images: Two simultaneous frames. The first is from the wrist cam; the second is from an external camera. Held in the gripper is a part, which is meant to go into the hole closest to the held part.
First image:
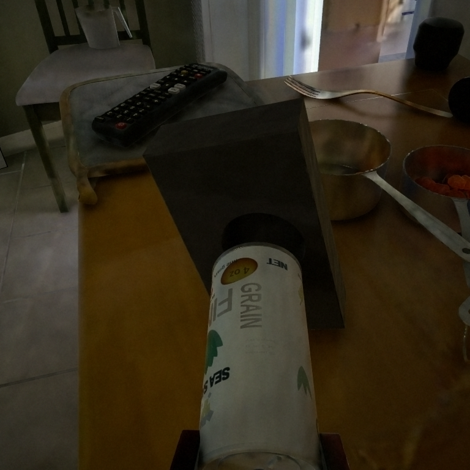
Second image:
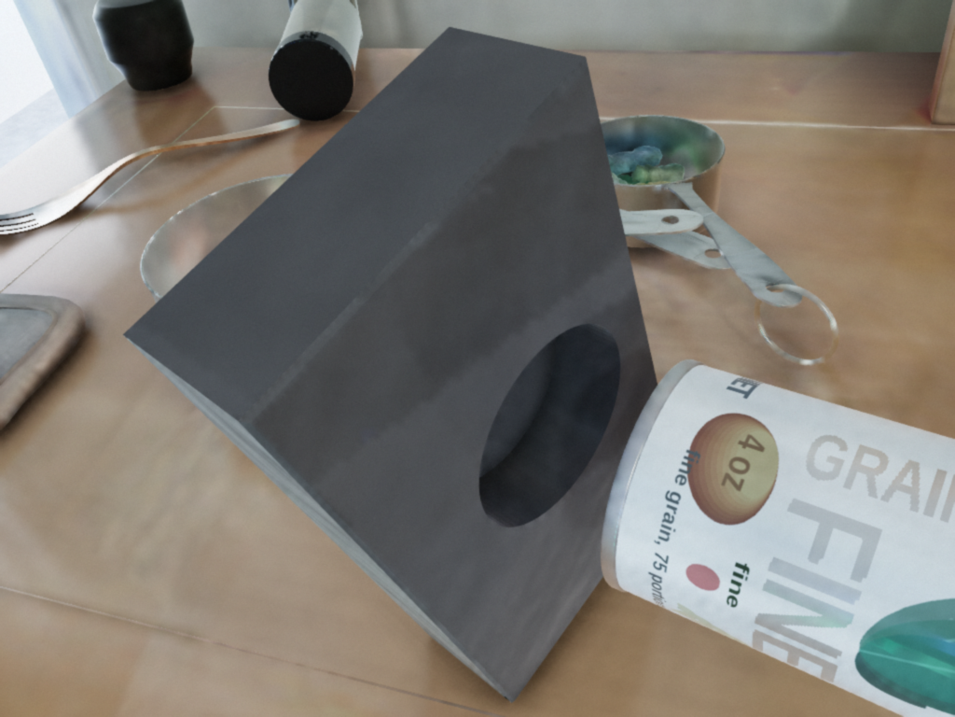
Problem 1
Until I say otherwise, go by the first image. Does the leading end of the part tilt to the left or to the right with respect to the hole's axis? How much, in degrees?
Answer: Left, 9°
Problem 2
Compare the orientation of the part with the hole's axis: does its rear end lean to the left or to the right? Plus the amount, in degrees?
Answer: Right, 9°
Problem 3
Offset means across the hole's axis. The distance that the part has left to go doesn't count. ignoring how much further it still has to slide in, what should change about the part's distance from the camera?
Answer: make it farther
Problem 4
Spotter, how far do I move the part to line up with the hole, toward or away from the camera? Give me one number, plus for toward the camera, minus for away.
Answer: -1.8 mm
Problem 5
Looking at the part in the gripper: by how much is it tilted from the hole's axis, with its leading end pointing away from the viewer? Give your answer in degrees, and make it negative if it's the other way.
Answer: 2
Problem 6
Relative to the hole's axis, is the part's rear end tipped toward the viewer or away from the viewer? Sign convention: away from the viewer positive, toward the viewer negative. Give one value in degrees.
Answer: -2
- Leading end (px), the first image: (256, 274)
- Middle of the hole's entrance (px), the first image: (262, 246)
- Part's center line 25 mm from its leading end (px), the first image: (257, 317)
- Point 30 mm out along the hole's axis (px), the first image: (252, 290)
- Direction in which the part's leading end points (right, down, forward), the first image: [0.03, -0.65, 0.76]
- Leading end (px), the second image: (653, 472)
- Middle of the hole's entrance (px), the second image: (555, 427)
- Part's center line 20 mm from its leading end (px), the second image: (768, 515)
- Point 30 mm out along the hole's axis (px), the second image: (693, 504)
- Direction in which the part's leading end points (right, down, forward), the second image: [-0.83, -0.28, 0.48]
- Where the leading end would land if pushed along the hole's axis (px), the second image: (556, 420)
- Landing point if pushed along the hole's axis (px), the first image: (263, 243)
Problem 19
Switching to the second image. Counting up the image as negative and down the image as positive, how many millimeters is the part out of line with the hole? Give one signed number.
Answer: -1.4 mm
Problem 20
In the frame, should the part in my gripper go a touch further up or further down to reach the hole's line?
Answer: down
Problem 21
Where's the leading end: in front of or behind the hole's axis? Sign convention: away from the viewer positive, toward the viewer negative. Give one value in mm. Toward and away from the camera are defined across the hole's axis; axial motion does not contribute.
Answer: -1.1
